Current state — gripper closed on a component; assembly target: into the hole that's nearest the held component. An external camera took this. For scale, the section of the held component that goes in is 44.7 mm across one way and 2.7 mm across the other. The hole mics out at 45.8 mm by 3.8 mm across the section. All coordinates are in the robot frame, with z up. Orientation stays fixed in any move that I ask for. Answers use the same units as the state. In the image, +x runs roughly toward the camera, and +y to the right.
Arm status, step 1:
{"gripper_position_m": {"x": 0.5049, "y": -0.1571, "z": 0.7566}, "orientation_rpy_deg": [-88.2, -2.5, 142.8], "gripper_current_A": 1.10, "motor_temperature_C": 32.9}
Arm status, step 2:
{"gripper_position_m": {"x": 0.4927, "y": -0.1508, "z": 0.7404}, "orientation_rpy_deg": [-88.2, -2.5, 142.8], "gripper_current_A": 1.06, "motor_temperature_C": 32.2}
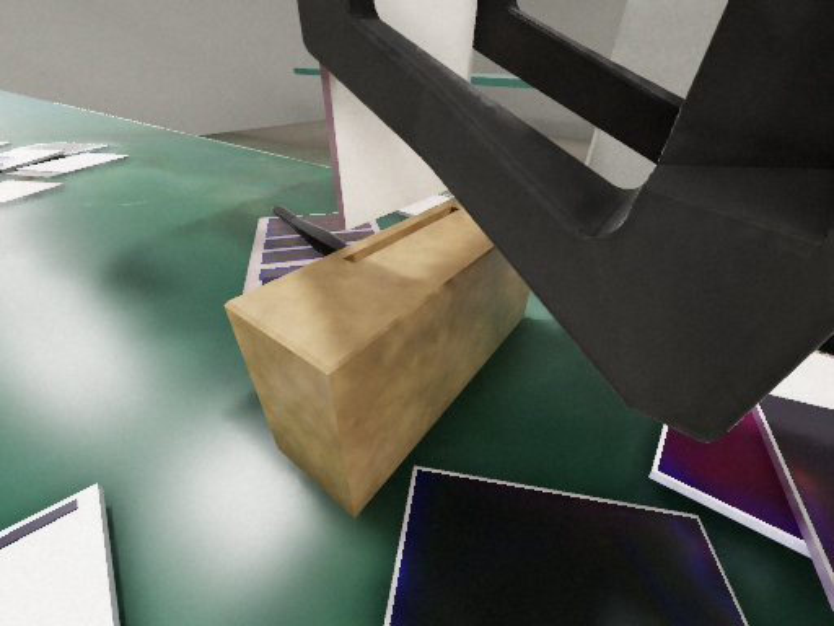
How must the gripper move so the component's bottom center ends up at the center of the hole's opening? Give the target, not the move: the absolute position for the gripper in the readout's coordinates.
{"x": 0.4993, "y": -0.1499, "z": 0.7356}
